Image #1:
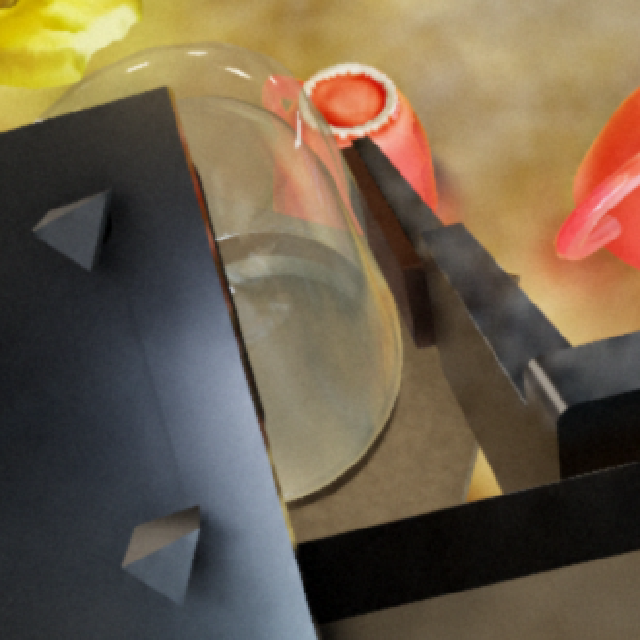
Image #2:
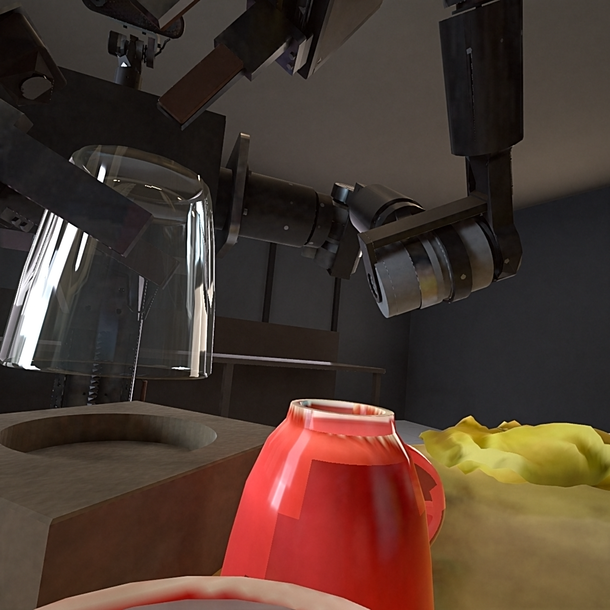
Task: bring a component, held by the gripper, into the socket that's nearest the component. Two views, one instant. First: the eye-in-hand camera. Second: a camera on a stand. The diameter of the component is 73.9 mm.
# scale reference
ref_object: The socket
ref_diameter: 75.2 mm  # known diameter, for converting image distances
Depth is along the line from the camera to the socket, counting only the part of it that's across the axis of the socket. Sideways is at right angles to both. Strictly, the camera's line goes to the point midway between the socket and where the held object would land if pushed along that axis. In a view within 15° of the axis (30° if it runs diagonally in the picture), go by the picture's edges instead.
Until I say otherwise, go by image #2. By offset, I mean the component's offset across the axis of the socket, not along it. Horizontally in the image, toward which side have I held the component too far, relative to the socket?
The left.
